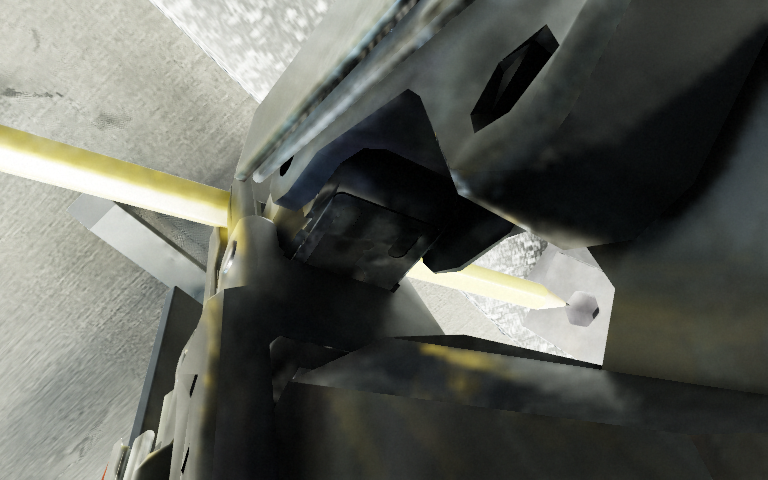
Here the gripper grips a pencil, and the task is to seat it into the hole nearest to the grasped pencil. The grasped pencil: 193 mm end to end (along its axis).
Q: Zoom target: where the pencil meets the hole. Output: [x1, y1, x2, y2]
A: [480, 260, 620, 400]
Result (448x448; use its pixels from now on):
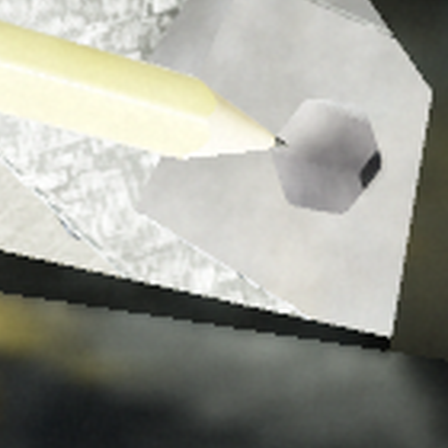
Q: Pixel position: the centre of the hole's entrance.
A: (325, 155)
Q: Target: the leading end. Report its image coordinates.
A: (288, 146)
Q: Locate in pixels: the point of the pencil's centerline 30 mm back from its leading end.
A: (67, 85)
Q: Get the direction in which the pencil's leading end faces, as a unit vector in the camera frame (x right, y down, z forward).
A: [0.82, 0.24, 0.52]
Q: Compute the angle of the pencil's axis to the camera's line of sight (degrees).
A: 40°
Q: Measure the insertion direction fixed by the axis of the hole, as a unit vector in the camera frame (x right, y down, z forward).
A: [0.75, 0.24, 0.61]
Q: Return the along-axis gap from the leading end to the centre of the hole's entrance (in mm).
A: 2 mm
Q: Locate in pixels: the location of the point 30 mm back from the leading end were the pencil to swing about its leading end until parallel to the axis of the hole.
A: (98, 86)
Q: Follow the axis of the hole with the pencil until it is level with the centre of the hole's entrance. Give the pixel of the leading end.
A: (297, 148)
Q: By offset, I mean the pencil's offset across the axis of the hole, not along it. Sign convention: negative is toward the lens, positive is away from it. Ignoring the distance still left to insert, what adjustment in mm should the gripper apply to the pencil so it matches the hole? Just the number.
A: -3
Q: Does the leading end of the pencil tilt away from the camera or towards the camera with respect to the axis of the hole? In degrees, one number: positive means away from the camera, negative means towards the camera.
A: -7
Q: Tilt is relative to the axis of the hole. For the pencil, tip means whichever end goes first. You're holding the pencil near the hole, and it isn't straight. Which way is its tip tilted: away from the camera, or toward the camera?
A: toward
